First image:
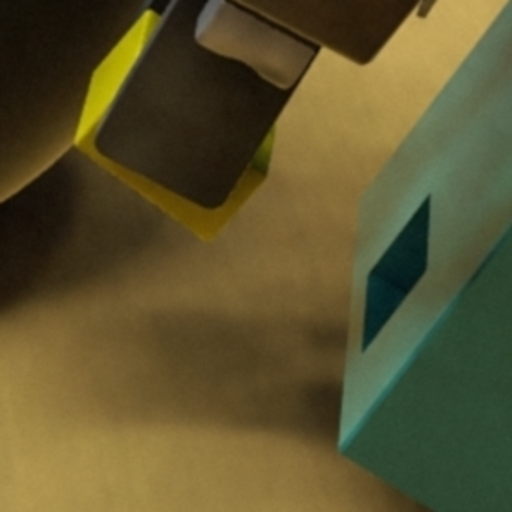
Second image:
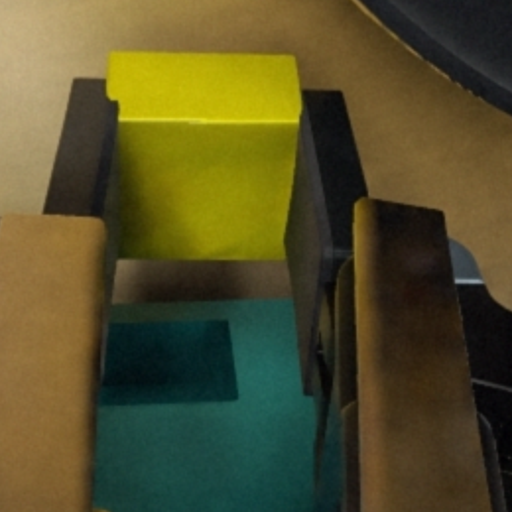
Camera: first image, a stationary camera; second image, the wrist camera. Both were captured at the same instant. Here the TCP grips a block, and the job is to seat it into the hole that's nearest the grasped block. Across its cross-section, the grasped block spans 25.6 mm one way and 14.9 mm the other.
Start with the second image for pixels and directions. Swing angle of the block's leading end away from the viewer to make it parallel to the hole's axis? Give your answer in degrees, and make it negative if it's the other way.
-4
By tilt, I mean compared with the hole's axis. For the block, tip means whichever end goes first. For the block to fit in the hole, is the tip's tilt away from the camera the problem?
Yes
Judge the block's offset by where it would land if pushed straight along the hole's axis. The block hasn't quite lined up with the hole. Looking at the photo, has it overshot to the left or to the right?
It has overshot to the right.
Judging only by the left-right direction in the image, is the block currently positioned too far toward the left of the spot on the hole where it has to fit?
No
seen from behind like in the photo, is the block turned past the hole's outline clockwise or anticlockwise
clockwise
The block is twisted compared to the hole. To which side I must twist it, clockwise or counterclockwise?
Counterclockwise
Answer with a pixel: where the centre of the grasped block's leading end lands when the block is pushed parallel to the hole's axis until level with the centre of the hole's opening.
(191, 348)
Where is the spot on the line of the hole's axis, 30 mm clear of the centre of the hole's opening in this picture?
(147, 220)
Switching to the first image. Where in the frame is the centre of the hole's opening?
(396, 272)
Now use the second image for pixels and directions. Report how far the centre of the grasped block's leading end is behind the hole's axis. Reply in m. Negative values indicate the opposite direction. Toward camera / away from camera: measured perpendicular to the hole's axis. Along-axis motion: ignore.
0.003
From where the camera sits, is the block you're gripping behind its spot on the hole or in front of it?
Behind
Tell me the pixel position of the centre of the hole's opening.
(146, 361)
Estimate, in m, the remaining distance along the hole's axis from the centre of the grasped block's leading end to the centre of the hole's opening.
0.027 m
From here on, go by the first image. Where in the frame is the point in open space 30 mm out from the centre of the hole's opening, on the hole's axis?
(234, 170)
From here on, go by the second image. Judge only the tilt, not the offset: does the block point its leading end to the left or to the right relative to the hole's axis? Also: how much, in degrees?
0 degrees
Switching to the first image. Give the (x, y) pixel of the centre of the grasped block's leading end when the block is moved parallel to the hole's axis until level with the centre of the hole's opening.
(388, 263)
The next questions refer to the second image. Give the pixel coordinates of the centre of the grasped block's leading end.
(196, 224)
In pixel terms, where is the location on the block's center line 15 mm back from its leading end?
(200, 148)
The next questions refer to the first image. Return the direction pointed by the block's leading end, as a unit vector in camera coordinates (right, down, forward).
[0.78, 0.57, 0.26]
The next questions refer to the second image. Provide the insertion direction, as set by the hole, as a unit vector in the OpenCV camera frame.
[-0.04, 0.78, 0.63]
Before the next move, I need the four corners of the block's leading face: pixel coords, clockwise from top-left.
(111, 189), (278, 191), (286, 262), (107, 261)
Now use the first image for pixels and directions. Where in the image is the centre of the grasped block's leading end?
(245, 173)
